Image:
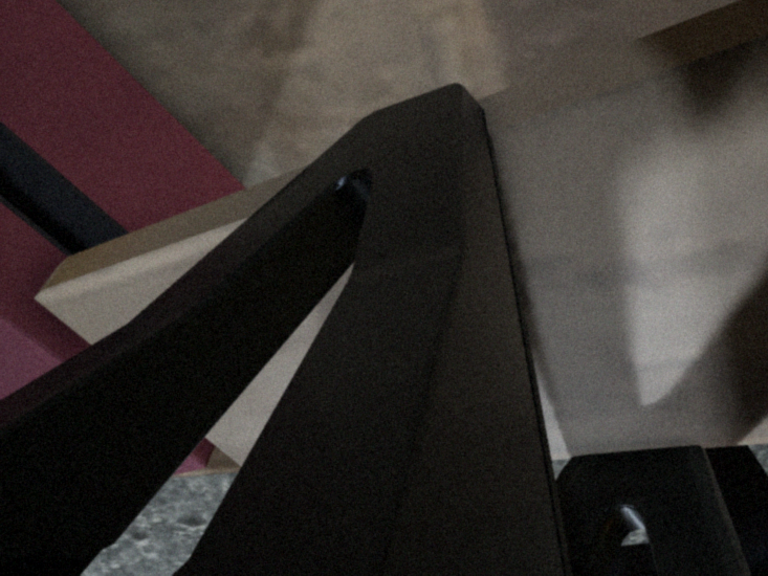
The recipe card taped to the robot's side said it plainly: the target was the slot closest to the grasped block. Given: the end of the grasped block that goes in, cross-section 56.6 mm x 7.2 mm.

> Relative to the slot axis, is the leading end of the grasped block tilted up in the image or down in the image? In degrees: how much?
5.3° up

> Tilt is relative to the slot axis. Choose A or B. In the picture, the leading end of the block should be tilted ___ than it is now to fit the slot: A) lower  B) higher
A

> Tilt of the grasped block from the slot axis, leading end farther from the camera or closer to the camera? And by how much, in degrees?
0.5° closer

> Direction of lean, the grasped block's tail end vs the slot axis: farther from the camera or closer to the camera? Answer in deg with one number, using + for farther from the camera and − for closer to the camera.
0.5

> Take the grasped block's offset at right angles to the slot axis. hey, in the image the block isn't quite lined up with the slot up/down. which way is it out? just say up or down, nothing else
down

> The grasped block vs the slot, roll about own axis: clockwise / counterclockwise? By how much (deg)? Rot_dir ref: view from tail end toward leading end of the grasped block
0.4° counterclockwise

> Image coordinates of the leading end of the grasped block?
[166, 383]

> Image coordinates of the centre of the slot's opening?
[89, 235]

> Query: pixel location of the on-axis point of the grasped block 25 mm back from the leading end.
[267, 363]

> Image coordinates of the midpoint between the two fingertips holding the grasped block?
[555, 290]

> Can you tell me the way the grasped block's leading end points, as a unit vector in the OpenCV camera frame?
[-0.80, 0.20, 0.56]

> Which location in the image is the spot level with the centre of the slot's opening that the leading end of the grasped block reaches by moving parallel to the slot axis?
[142, 391]
